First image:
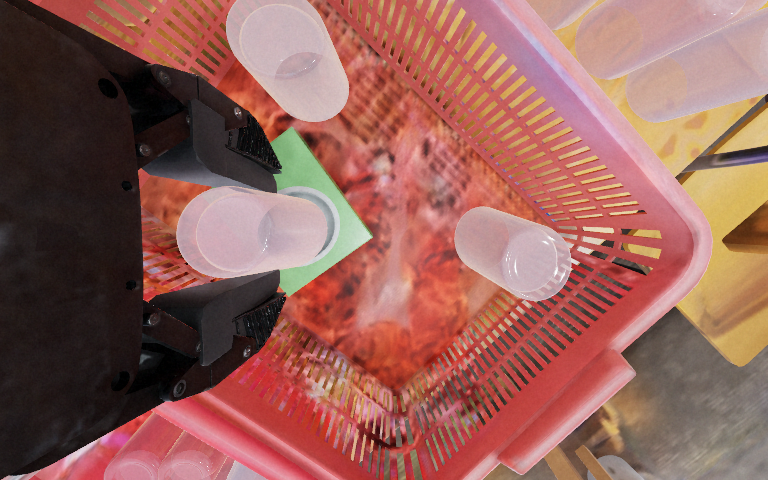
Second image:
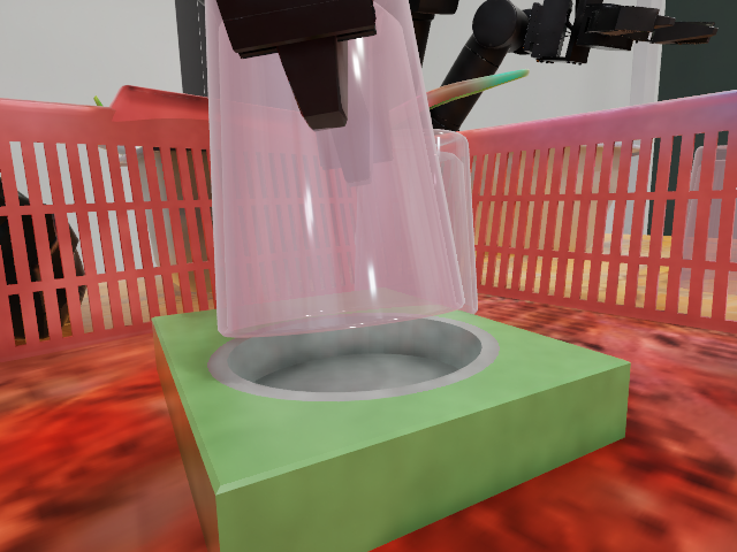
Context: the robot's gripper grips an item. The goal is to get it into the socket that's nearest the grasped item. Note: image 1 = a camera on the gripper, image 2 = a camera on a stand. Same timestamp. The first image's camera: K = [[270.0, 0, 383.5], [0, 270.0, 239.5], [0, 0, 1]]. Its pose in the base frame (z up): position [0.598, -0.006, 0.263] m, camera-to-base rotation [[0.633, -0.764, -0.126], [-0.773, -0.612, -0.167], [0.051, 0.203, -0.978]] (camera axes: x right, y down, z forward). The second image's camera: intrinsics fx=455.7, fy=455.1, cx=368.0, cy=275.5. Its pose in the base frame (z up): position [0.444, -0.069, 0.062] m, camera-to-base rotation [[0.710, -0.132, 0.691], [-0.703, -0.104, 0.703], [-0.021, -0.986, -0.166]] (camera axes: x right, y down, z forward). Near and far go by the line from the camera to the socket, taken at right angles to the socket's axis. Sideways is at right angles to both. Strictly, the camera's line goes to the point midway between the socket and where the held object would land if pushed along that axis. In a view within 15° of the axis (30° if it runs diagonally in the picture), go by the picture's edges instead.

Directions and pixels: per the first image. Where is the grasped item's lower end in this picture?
(291, 232)
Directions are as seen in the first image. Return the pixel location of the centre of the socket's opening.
(296, 227)
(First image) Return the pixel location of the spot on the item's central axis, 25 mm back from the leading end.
(278, 233)
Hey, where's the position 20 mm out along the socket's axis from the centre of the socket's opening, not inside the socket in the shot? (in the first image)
(290, 231)
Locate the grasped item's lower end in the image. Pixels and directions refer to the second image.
(347, 319)
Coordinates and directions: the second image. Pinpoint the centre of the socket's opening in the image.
(358, 344)
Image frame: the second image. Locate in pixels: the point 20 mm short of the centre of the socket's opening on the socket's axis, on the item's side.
(356, 273)
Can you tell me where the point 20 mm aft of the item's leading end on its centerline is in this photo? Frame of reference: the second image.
(338, 245)
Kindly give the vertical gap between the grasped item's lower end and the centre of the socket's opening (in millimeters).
8.0 mm
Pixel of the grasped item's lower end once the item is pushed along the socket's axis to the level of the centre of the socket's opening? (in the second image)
(347, 348)
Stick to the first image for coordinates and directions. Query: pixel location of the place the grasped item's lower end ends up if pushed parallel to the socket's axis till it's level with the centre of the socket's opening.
(294, 231)
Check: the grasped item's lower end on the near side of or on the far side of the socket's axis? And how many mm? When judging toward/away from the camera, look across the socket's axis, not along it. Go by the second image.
near side, 2.7 mm
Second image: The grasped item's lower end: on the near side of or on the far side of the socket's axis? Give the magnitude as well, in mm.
near side, 2.7 mm
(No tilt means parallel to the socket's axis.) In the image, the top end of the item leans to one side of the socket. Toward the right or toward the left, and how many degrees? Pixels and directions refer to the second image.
Toward the left, 5°
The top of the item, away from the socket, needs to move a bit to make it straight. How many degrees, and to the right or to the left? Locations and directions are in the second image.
5° to the right
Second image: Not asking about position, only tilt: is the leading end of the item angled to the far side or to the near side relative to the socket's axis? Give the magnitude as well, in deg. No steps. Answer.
near side, 11°
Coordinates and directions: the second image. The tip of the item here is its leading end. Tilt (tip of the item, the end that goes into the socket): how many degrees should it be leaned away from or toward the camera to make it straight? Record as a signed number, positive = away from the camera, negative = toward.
11°
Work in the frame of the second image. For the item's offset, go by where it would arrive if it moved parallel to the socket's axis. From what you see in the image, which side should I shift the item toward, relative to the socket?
The right
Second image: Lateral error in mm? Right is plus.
-2.9 mm
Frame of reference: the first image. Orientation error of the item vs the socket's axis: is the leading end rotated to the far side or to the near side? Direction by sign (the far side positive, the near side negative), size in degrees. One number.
0
